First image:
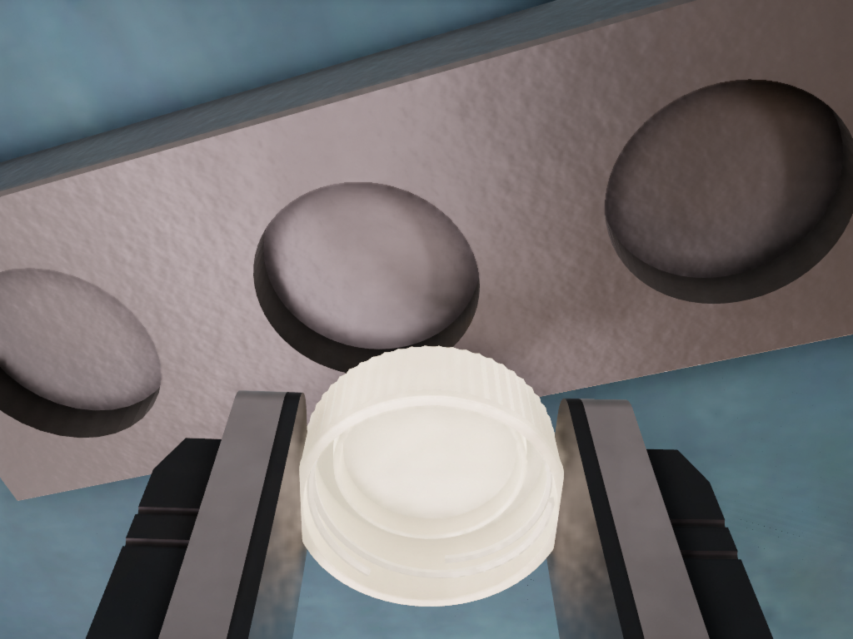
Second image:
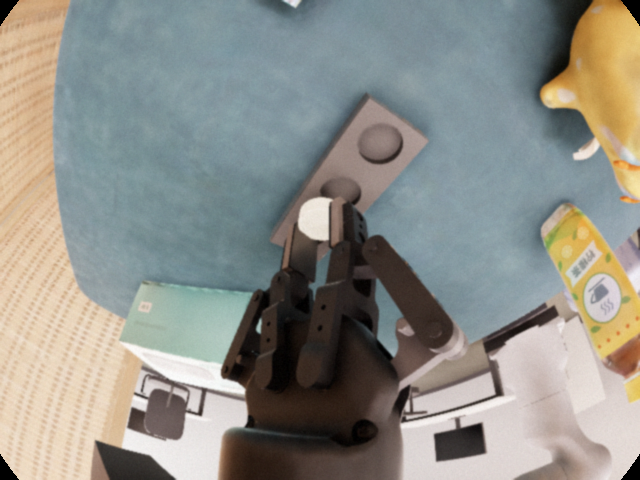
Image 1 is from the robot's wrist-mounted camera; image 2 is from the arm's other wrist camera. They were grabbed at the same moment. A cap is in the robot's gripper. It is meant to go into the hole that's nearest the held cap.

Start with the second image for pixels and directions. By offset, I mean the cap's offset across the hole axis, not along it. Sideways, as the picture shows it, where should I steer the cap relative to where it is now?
Further right
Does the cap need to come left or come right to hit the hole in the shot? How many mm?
Right, 12.9 mm
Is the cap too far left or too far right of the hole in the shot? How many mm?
Left, 12.9 mm
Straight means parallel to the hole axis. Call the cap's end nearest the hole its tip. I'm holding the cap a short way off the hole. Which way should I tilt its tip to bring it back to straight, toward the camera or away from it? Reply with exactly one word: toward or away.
away
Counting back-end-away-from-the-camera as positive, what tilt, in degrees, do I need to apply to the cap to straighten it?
-5 degrees
